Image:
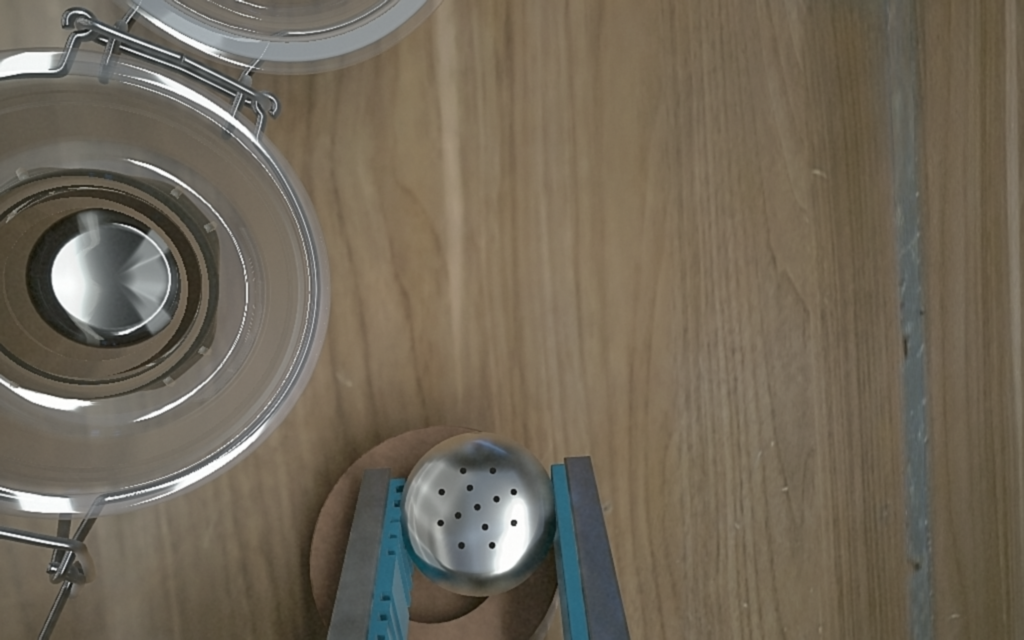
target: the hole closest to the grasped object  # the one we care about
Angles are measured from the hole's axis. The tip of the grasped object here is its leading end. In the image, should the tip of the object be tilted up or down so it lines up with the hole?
down
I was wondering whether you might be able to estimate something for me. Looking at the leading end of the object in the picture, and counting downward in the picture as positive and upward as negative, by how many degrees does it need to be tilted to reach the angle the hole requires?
+8°
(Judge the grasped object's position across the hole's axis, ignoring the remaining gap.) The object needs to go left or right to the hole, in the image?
Left
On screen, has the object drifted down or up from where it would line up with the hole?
Up
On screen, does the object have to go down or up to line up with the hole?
Down
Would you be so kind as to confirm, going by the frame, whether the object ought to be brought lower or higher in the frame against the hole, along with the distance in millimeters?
Lower, 3.8 mm
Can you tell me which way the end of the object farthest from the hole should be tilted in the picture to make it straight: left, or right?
Left
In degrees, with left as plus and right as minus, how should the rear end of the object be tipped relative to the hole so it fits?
+3°
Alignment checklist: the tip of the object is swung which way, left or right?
left
